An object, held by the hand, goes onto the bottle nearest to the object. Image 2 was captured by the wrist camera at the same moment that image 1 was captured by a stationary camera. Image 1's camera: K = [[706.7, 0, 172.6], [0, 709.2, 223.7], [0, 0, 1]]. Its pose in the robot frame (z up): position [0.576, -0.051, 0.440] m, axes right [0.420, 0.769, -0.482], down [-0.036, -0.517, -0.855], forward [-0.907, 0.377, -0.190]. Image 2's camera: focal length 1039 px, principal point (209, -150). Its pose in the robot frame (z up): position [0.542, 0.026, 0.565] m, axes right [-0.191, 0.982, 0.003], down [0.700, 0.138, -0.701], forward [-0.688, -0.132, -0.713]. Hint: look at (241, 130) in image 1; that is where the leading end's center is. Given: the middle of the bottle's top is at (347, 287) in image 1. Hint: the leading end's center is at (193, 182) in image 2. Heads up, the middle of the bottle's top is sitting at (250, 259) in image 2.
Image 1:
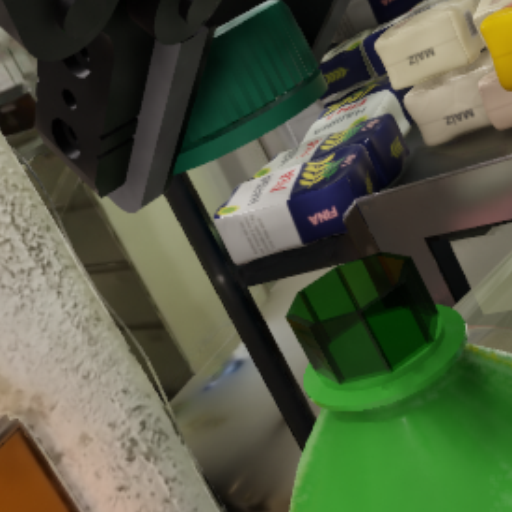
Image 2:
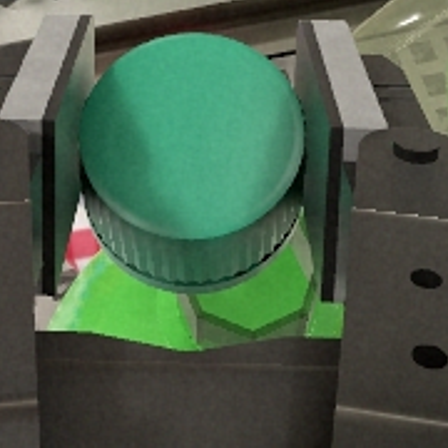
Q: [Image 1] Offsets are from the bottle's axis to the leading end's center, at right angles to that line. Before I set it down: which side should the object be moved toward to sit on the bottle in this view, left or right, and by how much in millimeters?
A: Right, 3.7 millimeters
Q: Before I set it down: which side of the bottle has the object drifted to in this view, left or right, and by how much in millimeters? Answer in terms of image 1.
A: Left, 3.7 millimeters
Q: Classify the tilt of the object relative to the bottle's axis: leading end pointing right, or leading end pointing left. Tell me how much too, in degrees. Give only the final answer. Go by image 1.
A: left, 0.6°
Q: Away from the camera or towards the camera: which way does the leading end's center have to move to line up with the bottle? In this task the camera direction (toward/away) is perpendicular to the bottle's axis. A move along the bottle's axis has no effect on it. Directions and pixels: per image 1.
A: away
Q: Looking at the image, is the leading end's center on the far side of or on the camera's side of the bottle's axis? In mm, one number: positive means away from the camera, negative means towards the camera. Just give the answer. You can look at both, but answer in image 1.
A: -9.7
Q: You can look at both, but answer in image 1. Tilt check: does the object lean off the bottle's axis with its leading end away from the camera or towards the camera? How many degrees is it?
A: away, 1.3°
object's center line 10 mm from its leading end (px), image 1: (214, 76)
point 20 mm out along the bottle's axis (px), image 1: (300, 196)
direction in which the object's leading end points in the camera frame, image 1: [0.47, 0.85, 0.21]
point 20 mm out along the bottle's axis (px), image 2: (254, 206)
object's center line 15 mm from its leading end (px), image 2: (192, 131)
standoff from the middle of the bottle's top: 37.2 mm
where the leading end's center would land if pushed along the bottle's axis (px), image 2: (195, 286)
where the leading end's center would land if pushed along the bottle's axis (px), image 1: (338, 314)
